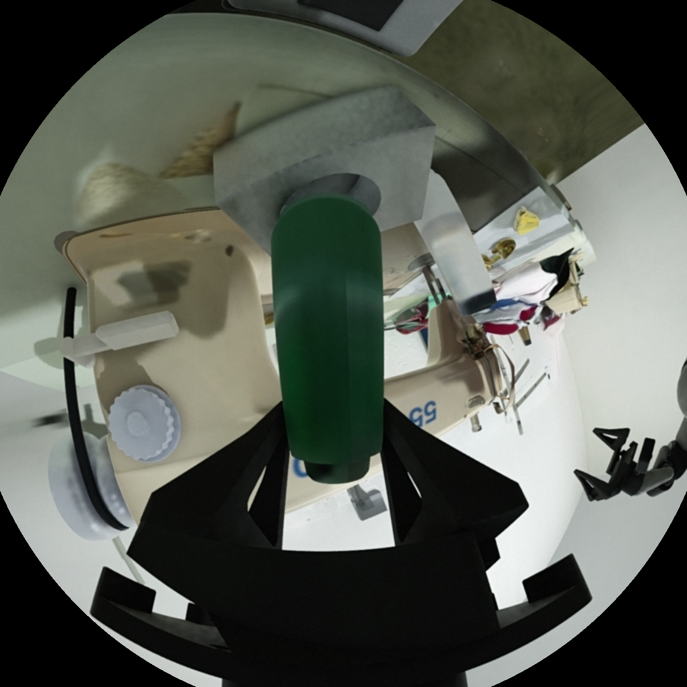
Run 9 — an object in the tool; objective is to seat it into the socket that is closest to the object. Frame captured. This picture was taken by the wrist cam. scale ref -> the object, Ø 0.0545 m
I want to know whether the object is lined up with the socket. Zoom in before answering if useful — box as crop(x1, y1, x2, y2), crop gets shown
crop(180, 110, 600, 530)
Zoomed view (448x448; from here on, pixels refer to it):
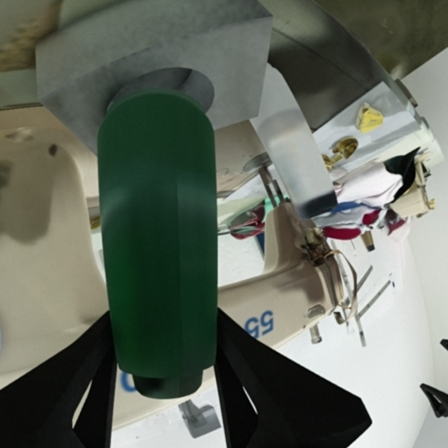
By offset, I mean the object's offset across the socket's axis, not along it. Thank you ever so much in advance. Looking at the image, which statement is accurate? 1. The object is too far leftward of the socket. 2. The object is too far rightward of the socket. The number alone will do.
1
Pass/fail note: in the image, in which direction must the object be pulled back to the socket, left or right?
Right
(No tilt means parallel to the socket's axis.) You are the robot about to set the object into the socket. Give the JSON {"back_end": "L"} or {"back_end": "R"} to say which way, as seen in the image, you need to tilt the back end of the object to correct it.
{"back_end": "R"}
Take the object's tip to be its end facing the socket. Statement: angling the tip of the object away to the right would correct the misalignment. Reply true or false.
false
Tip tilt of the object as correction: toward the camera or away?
As correction, the tip should be tilted 3° toward the camera.
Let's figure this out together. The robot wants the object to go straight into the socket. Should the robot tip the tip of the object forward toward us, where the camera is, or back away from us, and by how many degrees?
Forward toward us, 3 degrees.
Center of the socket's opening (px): (161, 109)
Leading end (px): (155, 122)
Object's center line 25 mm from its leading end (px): (156, 166)
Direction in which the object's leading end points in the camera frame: [-0.06, -0.98, 0.18]
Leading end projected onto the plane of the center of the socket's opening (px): (151, 112)
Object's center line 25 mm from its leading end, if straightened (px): (171, 164)
